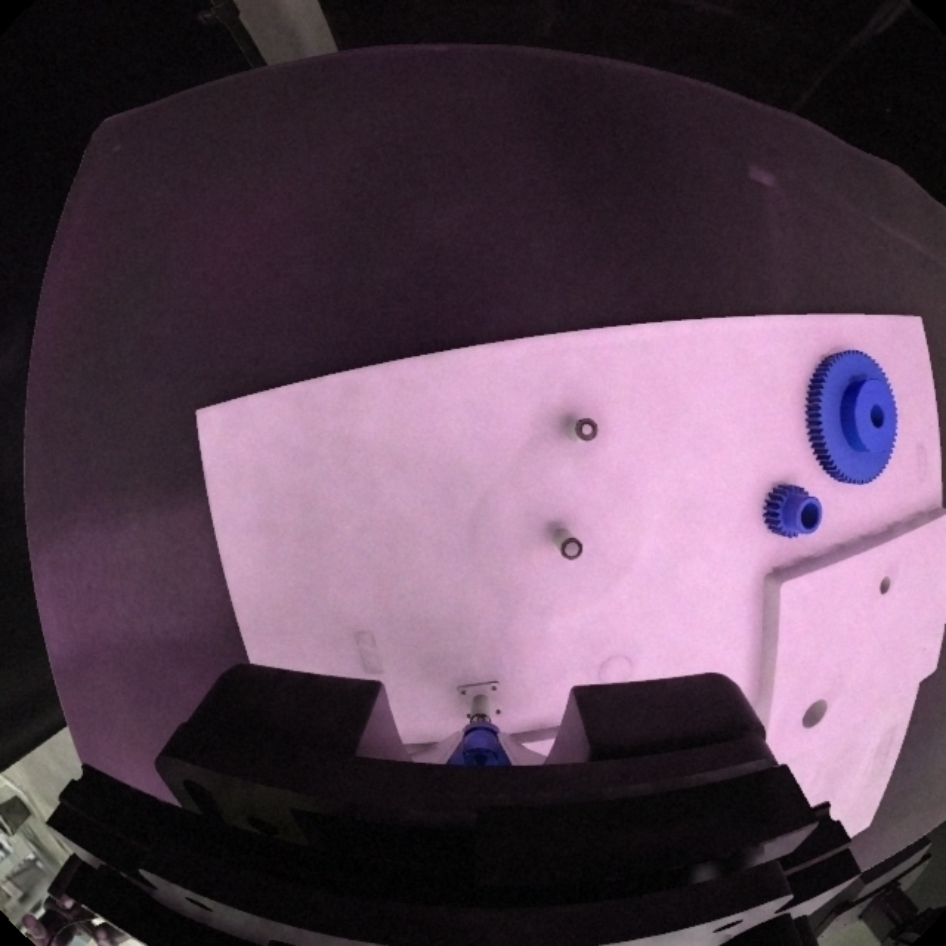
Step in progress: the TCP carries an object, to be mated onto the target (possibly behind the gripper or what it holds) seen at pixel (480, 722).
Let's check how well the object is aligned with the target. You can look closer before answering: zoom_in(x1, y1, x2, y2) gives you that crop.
zoom_in(410, 640, 560, 790)
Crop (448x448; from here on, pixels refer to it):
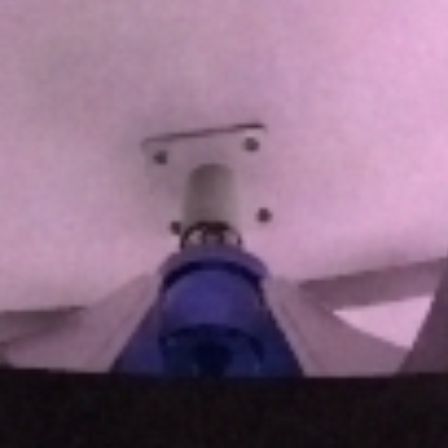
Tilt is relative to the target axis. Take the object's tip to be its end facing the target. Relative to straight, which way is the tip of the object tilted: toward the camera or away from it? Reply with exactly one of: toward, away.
toward
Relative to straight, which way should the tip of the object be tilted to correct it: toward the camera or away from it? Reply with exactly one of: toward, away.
away
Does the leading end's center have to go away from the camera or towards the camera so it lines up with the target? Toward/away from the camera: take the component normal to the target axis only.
Away
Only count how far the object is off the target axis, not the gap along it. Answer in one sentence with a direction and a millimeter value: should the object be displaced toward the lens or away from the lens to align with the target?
It should be displaced 2.3 mm away from the lens.
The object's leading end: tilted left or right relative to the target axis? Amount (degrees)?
0°
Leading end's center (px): (212, 284)
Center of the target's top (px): (211, 248)
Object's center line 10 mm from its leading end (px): (211, 338)
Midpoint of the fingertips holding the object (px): (207, 303)
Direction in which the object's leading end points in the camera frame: [0.04, -0.13, 0.99]
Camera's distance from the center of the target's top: 17.9 cm
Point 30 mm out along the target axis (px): (208, 397)
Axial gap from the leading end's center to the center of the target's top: 11.1 mm
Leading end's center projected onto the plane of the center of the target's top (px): (213, 234)
